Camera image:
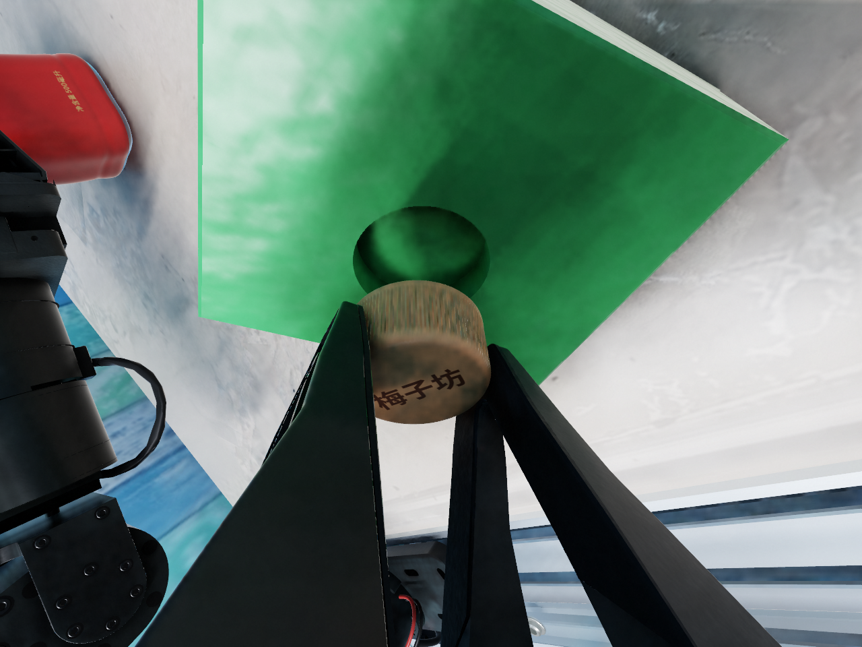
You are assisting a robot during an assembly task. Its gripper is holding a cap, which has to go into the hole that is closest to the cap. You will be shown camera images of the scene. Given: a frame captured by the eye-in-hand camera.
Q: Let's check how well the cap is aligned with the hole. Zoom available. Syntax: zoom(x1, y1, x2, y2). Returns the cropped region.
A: zoom(300, 120, 590, 410)
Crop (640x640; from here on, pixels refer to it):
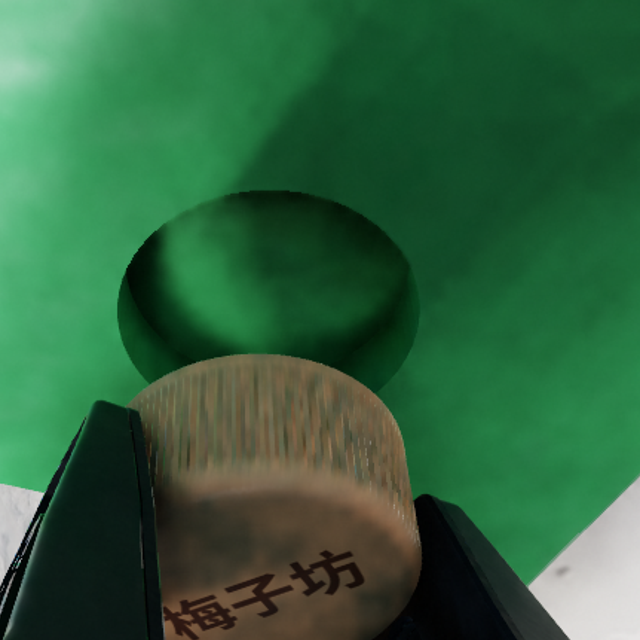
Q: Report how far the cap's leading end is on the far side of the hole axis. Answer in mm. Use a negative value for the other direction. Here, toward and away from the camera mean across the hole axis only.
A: 6
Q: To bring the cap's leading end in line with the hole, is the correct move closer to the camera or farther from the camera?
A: closer
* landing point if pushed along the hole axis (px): (254, 366)
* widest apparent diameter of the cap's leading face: 299 px
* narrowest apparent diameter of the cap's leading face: 208 px
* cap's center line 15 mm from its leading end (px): (259, 590)
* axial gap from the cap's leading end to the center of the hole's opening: 15 mm
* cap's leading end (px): (255, 468)
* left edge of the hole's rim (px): (118, 325)
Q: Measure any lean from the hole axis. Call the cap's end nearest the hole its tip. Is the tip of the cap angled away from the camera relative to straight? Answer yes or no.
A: yes
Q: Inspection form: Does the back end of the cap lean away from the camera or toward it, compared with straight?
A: The back end leans 2° toward the camera.
